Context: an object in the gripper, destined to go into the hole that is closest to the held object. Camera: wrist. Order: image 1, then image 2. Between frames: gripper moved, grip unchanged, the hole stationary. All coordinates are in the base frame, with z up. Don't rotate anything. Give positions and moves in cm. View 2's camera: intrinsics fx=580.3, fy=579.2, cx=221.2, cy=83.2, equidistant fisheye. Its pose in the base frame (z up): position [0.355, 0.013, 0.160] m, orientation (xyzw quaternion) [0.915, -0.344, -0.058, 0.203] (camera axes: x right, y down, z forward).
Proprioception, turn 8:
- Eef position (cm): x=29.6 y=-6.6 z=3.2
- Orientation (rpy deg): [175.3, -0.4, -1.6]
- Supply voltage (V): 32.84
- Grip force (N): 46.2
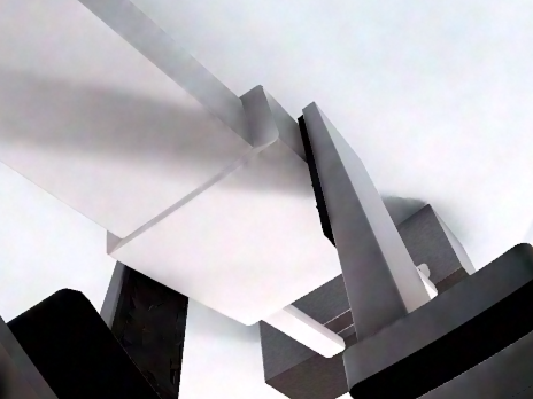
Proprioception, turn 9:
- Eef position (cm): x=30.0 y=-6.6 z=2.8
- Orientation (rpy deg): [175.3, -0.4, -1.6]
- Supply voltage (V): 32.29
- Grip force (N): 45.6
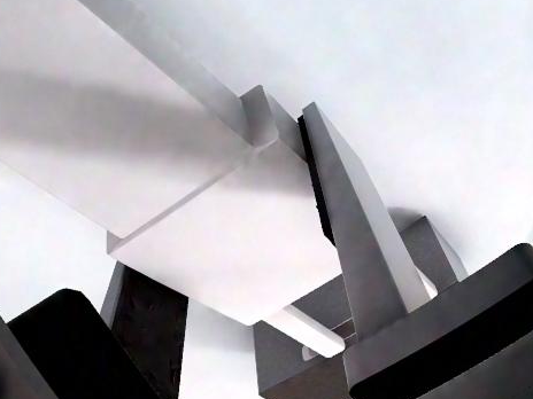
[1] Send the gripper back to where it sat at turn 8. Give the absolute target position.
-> x=29.6 y=-6.6 z=3.2
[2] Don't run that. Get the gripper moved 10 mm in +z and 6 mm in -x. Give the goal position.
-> x=29.4 y=-6.6 z=3.8
